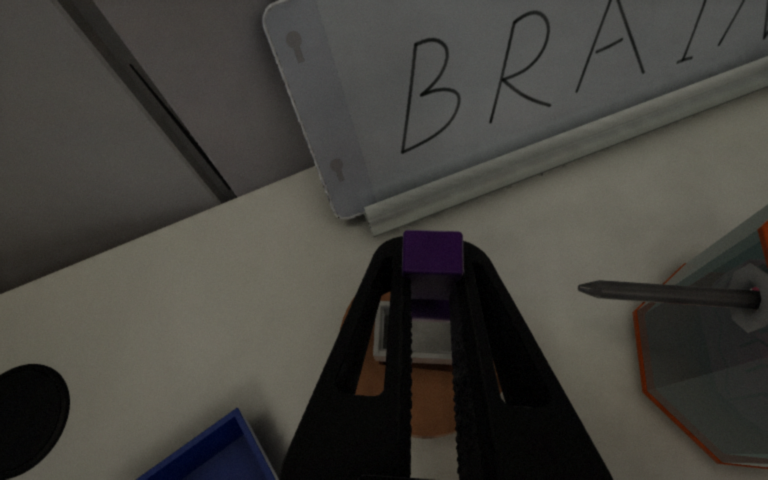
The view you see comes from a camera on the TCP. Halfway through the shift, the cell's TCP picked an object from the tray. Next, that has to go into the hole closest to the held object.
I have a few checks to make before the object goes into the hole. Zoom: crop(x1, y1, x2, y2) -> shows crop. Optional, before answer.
crop(300, 210, 550, 460)
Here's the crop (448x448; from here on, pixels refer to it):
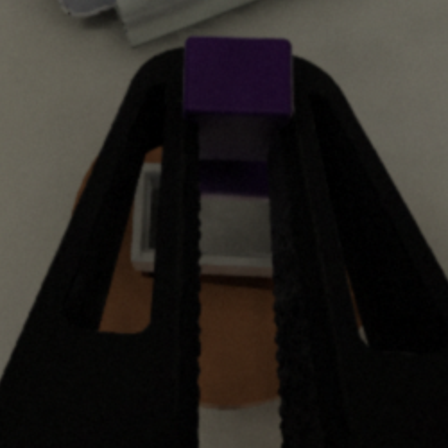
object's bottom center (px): [214, 226]
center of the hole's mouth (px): [221, 235]
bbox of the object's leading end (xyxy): [134, 178, 292, 278]
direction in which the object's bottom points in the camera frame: [0.04, 0.38, 0.92]
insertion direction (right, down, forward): [0.08, 0.42, 0.90]
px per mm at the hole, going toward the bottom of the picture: 3.9

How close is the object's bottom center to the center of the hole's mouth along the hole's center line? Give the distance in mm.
Can't tell exactly from nearly end-on: about 0 to 15 mm. A side view would settle it.
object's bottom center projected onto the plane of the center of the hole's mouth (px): [214, 233]
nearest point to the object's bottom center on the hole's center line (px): [221, 229]

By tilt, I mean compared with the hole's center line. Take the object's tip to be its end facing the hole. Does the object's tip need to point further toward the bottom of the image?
Yes

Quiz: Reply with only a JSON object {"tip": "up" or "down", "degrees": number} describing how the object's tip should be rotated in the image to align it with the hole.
{"tip": "down", "degrees": 3}

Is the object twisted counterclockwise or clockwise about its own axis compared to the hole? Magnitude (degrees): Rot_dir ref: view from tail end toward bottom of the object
4° counterclockwise

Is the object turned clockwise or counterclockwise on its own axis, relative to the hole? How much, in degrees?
4° counterclockwise

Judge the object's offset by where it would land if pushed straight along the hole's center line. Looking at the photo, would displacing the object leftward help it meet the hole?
No

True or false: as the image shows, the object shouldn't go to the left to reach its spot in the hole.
True

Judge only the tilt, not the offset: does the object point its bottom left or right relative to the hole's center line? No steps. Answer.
left

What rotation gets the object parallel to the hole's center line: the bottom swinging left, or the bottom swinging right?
right
